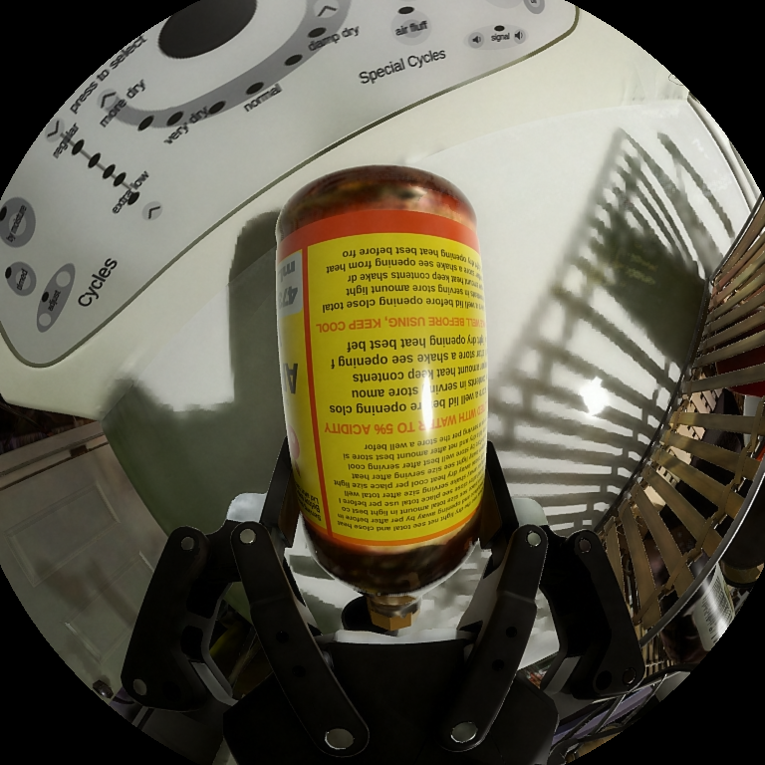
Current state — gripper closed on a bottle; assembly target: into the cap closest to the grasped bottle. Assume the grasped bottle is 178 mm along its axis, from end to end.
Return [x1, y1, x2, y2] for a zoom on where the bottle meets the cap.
[280, 470, 530, 720]
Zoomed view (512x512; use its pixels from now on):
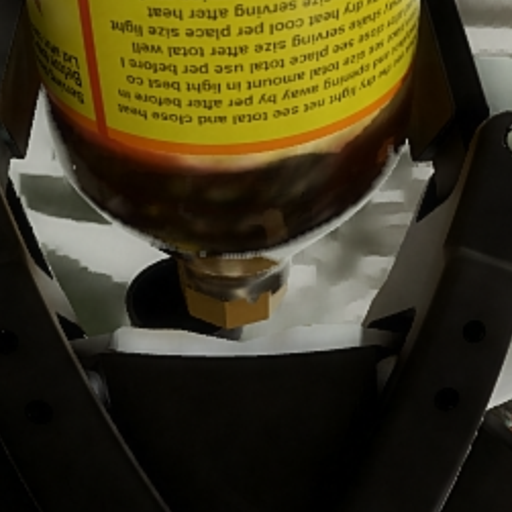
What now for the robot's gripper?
Move the bottle 0.012 m left and 0.005 m farther from the camera. Then guide it straight in.
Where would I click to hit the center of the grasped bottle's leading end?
[233, 290]
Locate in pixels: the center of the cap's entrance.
[184, 295]
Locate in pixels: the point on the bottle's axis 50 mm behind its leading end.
[224, 143]
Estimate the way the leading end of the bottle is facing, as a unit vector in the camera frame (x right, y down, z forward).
[0.05, 0.99, 0.13]
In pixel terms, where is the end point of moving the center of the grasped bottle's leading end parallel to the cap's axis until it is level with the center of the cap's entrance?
[234, 304]
